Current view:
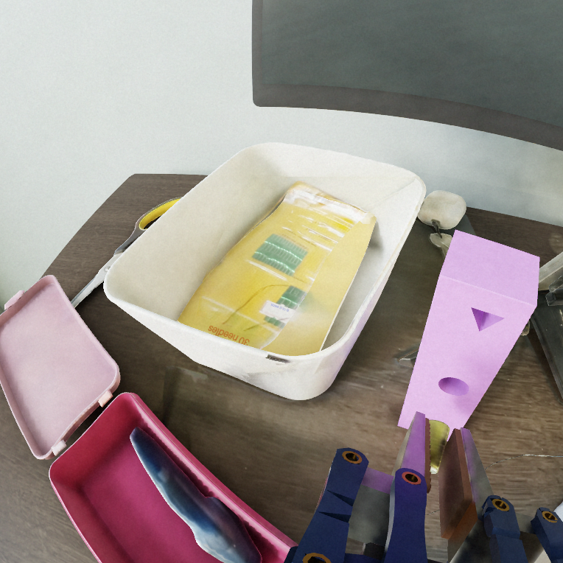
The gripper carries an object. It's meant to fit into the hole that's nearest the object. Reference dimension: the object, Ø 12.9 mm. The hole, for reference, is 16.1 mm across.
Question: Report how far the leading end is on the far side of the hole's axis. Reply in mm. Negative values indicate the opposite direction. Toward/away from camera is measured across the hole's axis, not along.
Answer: 0

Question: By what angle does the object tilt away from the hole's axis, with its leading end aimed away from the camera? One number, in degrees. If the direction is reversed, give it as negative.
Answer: -7

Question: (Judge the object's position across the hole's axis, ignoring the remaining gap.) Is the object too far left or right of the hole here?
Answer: left

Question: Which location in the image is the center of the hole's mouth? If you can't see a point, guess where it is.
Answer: (453, 386)

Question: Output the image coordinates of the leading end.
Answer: (437, 424)

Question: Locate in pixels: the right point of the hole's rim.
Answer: (469, 390)

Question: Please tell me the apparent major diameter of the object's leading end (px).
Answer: 27 px

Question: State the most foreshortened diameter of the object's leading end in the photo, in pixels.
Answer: 9 px

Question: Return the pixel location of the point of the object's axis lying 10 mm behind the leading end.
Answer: (431, 443)

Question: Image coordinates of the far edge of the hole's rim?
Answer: (451, 394)

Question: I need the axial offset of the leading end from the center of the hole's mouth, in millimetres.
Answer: 23 mm

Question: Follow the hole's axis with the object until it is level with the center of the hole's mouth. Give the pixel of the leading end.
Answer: (448, 385)
